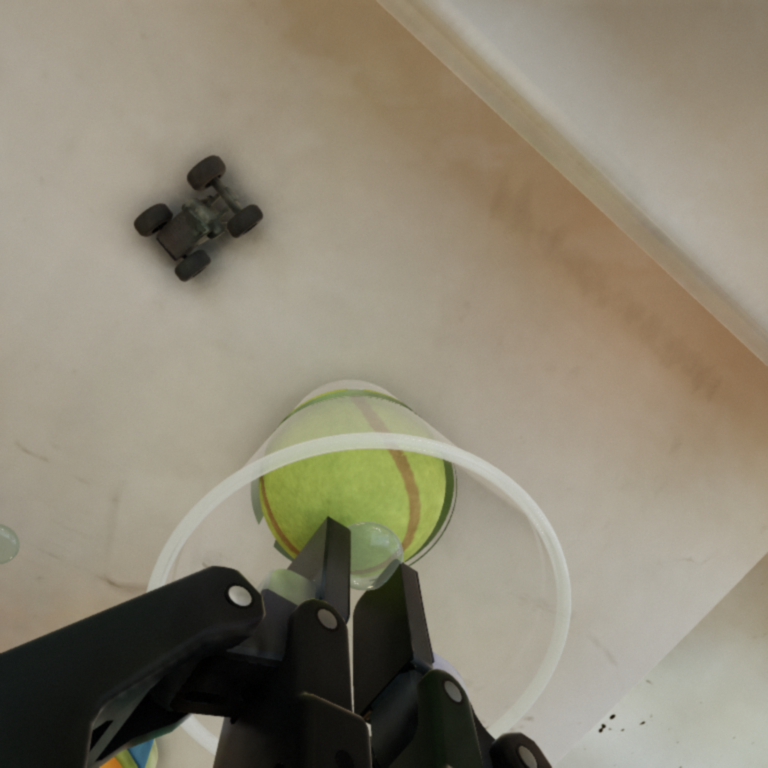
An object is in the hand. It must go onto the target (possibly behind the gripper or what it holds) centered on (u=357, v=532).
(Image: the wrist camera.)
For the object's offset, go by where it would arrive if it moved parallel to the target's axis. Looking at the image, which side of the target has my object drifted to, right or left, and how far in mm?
Right, 2 mm
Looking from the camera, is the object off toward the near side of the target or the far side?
Far side
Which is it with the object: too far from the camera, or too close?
Too far from the camera, 2 mm.
